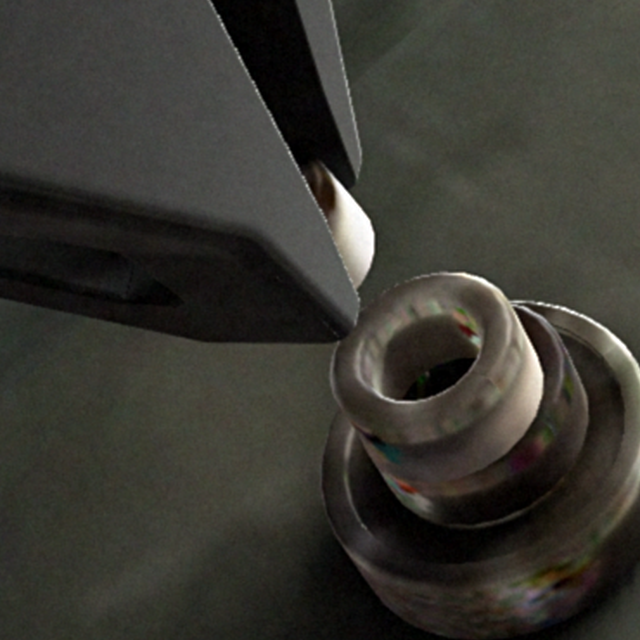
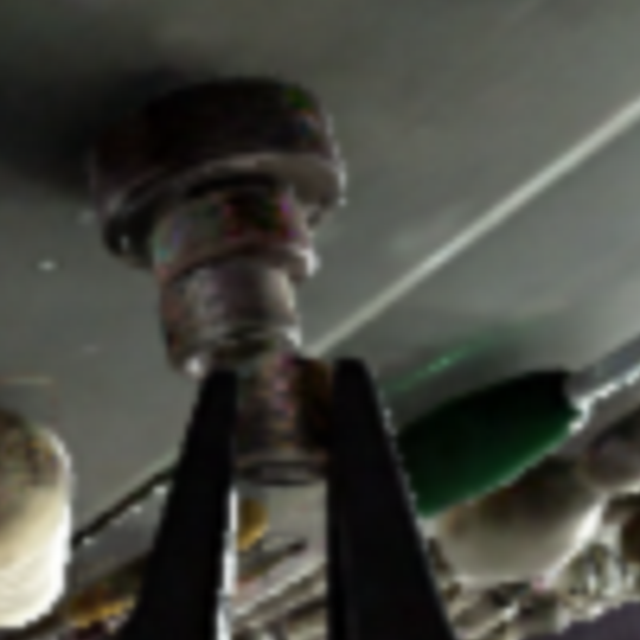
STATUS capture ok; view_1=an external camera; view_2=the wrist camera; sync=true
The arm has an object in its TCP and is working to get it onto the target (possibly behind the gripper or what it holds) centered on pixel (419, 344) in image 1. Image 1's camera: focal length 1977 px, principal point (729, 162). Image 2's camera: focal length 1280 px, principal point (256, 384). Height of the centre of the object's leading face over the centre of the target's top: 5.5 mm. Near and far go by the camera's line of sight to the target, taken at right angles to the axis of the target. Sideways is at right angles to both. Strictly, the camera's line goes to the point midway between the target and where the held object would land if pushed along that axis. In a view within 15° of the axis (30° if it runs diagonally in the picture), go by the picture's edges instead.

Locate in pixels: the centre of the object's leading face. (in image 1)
(312, 260)

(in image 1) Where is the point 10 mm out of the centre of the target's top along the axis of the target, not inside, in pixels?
(377, 270)

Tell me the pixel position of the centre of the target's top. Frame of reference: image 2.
(237, 358)

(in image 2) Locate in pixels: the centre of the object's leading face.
(285, 368)

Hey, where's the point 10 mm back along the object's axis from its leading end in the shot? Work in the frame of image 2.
(284, 457)

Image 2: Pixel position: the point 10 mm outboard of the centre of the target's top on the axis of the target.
(255, 438)

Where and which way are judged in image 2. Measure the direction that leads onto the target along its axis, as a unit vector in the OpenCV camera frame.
[-0.22, -0.92, 0.32]

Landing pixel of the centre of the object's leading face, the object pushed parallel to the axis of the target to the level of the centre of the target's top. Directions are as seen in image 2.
(274, 322)

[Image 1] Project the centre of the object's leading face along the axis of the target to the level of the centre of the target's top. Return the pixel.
(336, 299)

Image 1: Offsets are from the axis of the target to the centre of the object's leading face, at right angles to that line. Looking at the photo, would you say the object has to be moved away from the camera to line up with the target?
No

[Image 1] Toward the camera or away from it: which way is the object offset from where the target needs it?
Away

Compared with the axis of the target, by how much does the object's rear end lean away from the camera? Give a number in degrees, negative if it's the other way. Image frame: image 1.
-11

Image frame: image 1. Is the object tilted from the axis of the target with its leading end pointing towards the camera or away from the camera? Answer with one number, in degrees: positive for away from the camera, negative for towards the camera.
11

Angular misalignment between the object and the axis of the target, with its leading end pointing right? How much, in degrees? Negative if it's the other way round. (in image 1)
8

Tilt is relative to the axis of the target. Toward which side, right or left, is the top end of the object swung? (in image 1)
left

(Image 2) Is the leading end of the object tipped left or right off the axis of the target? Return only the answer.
Right

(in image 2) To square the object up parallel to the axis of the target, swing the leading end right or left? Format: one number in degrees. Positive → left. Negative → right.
14

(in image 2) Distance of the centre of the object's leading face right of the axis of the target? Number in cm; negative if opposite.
0.50
